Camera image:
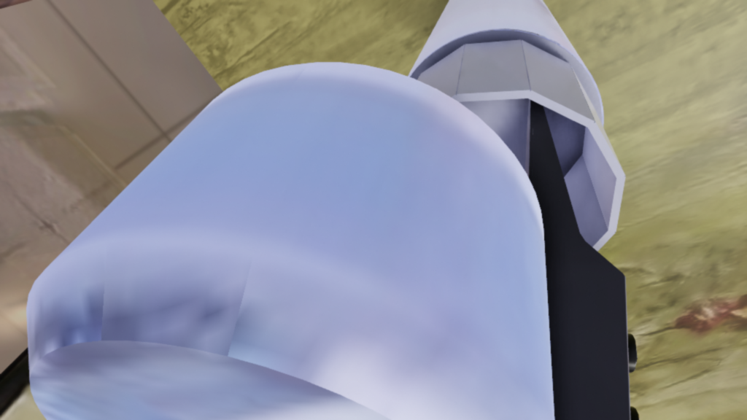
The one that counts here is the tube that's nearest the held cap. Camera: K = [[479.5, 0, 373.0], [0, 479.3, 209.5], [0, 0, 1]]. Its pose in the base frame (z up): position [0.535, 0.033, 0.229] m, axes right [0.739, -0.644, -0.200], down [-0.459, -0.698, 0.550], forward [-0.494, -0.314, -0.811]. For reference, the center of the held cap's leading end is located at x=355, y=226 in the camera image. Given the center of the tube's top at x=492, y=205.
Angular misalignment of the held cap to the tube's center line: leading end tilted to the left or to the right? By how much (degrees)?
right, 1°

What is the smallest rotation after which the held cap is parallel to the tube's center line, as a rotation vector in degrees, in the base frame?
[-4, 5, 0]

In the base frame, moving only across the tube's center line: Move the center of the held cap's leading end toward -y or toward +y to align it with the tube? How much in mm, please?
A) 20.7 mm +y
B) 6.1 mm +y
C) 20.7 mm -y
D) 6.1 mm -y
C

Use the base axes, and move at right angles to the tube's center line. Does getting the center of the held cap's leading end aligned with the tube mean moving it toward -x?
no

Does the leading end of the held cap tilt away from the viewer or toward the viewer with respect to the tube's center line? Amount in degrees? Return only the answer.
toward, 7°

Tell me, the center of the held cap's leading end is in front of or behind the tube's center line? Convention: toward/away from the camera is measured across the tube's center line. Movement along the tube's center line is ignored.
in front

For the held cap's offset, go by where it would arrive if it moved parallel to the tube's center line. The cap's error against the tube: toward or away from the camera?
Toward

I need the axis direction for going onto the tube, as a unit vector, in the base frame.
[0.00, 0.00, -1.00]

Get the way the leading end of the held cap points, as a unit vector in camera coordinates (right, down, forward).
[0.22, -0.64, 0.73]

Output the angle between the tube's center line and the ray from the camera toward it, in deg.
33°

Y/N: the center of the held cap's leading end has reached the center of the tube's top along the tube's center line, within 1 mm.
no

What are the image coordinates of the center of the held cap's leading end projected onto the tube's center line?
x=492, y=294

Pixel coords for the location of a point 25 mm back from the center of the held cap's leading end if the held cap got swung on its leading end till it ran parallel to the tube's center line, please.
x=299, y=367

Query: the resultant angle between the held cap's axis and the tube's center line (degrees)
7°
